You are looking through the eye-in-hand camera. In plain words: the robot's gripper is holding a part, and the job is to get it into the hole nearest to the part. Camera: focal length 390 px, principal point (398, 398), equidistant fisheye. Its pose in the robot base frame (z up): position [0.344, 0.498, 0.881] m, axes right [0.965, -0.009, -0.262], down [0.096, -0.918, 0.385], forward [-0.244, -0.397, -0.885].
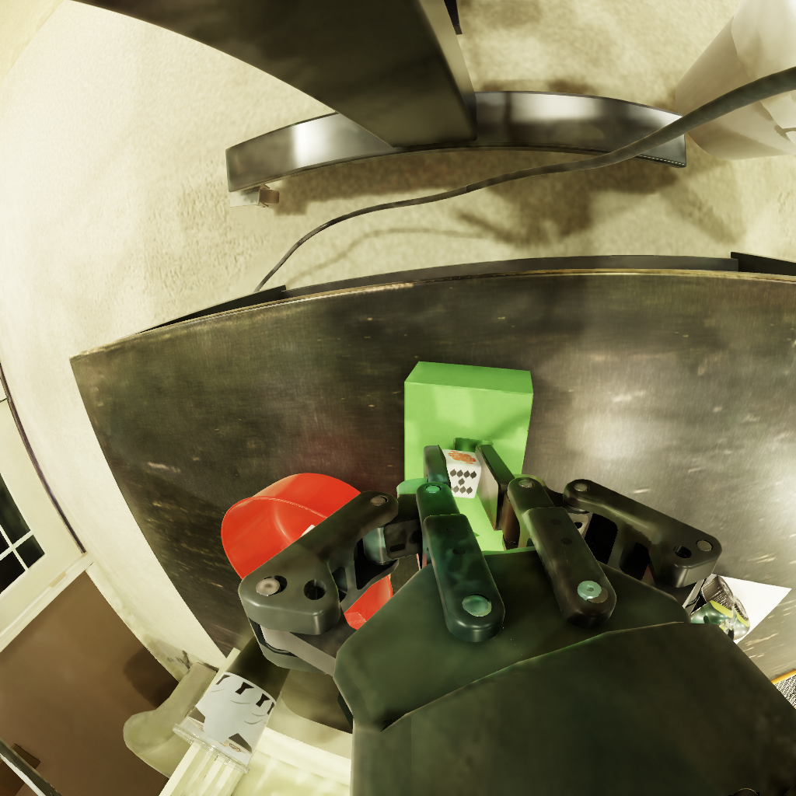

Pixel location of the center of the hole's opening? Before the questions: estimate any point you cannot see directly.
(471, 456)
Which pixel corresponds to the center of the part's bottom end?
(455, 465)
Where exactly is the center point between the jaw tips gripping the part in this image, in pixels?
(457, 465)
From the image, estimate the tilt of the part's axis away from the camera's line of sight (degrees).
28
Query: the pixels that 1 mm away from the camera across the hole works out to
1.8
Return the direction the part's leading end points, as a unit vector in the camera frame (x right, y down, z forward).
[-0.03, -0.27, 0.96]
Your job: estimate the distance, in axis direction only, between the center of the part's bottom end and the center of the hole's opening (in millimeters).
5
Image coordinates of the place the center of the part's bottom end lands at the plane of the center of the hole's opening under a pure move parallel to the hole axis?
(456, 459)
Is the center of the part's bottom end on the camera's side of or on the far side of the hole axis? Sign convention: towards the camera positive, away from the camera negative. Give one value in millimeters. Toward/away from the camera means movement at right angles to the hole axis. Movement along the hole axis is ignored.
-3
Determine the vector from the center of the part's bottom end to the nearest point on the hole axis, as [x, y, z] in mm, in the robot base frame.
[6.9, 2.6, 0.0]
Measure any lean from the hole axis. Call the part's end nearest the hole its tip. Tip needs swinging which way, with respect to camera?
Toward the camera.
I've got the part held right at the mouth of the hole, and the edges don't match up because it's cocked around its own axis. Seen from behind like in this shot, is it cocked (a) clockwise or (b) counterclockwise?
a
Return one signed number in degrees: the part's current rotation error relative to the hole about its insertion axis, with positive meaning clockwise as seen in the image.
8
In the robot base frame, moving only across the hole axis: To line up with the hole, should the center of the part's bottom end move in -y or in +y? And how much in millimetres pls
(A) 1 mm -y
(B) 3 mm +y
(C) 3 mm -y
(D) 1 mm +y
B
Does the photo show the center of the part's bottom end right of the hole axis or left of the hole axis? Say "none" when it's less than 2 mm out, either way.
Left
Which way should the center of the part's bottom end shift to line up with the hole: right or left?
Right
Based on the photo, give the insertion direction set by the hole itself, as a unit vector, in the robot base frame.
[0.00, 0.00, -1.00]
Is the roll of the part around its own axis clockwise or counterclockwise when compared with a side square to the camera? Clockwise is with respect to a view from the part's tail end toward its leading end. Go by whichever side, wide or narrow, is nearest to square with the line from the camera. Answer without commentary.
Clockwise
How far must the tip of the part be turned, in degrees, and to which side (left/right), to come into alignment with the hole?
16 degrees, right
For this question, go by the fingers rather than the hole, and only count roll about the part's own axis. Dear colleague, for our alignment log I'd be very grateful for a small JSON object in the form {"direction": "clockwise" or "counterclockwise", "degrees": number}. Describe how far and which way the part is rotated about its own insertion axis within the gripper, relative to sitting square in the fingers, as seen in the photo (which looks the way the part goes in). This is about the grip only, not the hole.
{"direction": "clockwise", "degrees": 8}
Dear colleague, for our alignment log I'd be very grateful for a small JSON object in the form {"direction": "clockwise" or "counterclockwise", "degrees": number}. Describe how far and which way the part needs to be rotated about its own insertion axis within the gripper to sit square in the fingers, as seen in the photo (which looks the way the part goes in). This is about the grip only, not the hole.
{"direction": "counterclockwise", "degrees": 8}
